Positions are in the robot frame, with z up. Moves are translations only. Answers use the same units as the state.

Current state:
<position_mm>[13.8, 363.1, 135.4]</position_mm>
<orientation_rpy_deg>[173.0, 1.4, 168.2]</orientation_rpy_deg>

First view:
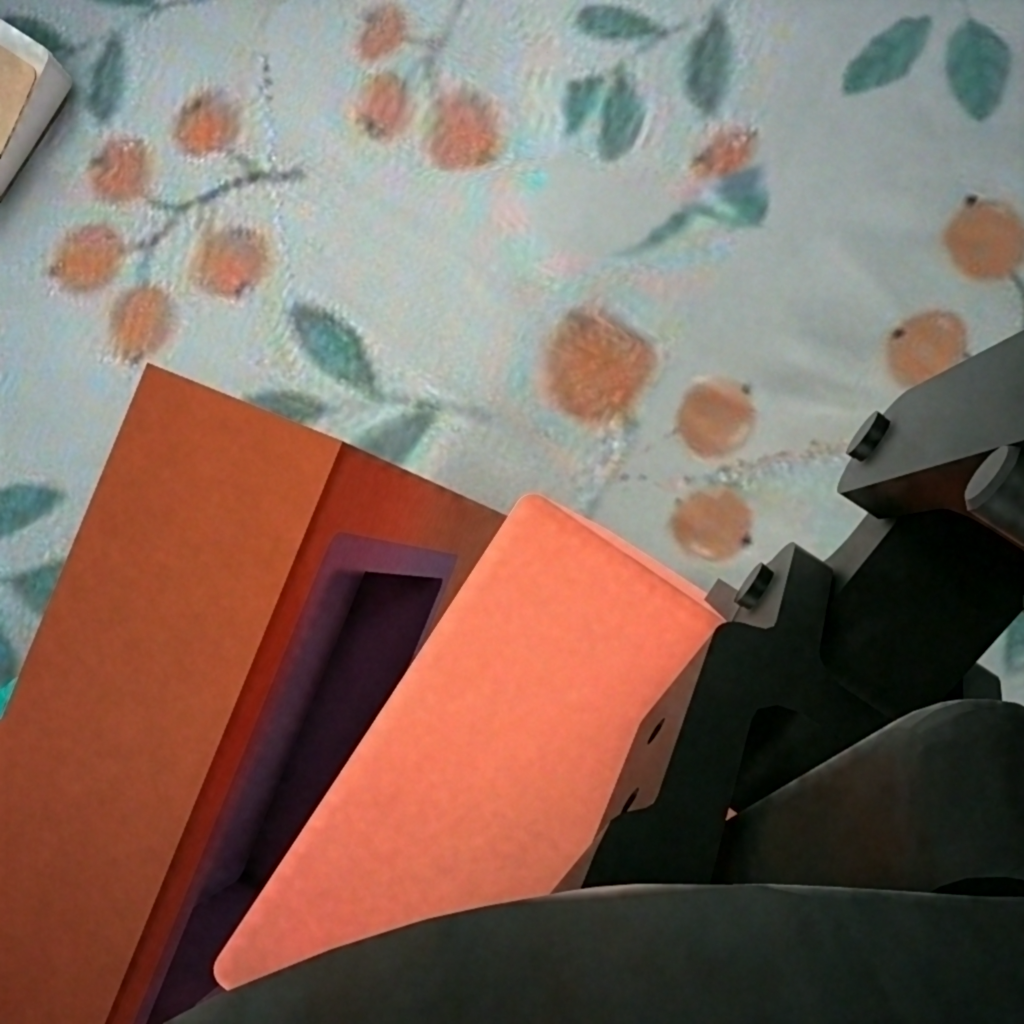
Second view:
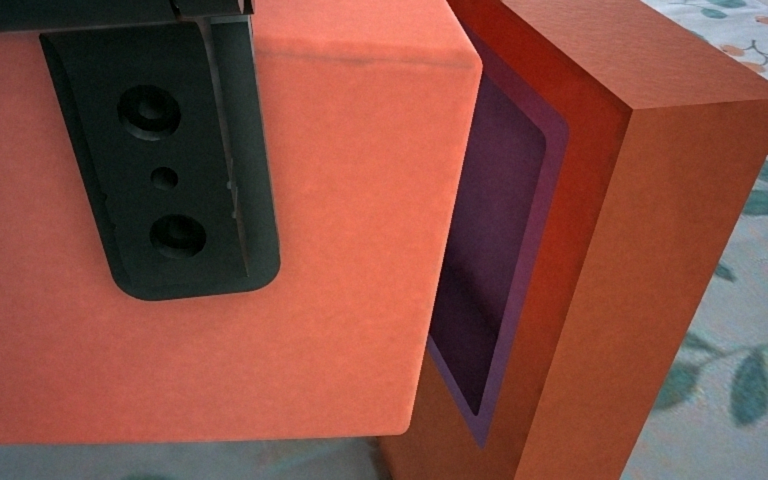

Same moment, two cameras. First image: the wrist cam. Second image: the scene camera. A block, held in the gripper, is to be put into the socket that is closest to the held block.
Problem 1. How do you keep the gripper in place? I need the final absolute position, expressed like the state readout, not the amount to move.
[13.8, 363.1, 135.4]
